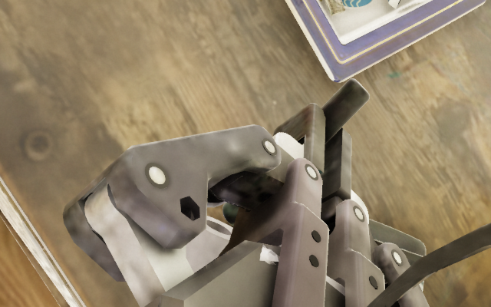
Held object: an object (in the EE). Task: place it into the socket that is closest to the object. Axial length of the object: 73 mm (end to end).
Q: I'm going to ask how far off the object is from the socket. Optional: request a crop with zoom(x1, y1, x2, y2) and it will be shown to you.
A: zoom(160, 190, 260, 290)
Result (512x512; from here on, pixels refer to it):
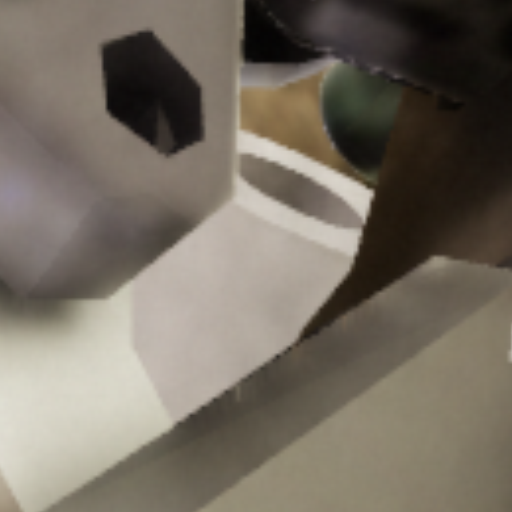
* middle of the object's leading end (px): (354, 139)
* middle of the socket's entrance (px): (295, 190)
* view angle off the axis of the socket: 78°
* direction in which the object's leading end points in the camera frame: [-0.67, 0.69, 0.27]
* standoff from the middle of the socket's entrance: 6.0 mm
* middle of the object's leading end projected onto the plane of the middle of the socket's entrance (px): (321, 209)

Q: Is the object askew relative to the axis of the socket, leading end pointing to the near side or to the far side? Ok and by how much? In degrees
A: far side, 12°

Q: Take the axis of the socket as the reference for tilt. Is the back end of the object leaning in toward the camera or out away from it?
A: toward

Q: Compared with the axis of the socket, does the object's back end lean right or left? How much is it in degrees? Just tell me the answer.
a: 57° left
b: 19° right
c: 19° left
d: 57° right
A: b

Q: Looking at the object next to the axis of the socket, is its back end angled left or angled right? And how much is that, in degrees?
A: right, 19°
